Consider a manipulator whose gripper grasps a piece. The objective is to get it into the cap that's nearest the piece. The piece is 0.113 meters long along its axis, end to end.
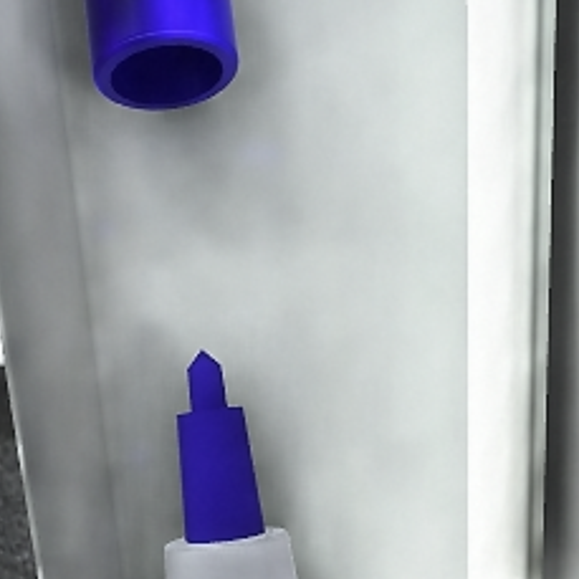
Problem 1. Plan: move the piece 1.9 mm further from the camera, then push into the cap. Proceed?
Not yet. That move goes the wrong way. Move the piece 1.9 mm nearer to the camera. Then push it straight in.

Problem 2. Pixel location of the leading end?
(201, 349)

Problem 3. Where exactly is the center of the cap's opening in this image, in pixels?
(166, 77)

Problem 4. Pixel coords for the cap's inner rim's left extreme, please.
(110, 84)

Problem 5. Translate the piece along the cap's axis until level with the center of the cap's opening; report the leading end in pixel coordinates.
(170, 85)
